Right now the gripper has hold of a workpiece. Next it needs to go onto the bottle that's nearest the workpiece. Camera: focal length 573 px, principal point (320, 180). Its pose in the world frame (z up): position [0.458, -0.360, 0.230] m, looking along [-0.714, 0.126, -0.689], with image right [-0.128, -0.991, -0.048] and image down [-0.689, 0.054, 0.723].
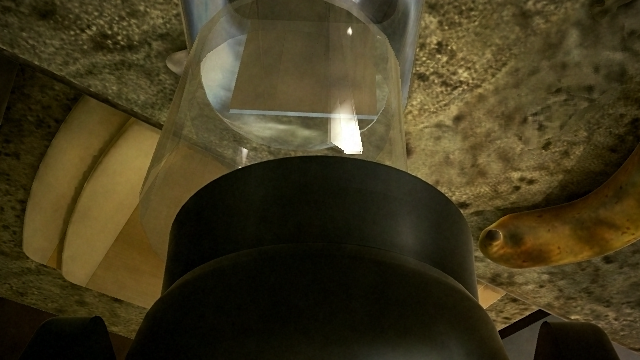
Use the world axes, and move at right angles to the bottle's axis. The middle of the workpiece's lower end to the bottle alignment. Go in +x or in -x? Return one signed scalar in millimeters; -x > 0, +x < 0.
-2.7

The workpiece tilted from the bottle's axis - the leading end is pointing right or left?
left

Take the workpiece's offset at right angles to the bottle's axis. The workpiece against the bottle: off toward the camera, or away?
away

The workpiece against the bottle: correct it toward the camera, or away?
toward the camera

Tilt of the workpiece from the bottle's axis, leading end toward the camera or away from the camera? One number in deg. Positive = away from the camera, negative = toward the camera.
-1.0

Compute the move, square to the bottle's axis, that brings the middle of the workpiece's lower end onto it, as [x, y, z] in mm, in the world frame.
[2.7, 7.3, 0.0]

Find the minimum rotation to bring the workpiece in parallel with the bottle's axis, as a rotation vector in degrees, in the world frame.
[-2, 1, 0]

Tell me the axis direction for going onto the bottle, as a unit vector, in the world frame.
[0.00, 0.00, -1.00]
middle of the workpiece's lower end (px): (320, 259)
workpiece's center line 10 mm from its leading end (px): (319, 315)
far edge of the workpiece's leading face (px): (309, 330)
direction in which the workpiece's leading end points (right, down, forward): [0.02, -0.74, 0.67]
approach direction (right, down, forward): [0.05, -0.72, 0.69]
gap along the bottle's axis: 2.3 mm
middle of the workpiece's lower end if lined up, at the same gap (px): (272, 250)
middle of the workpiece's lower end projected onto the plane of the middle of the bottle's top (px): (321, 247)
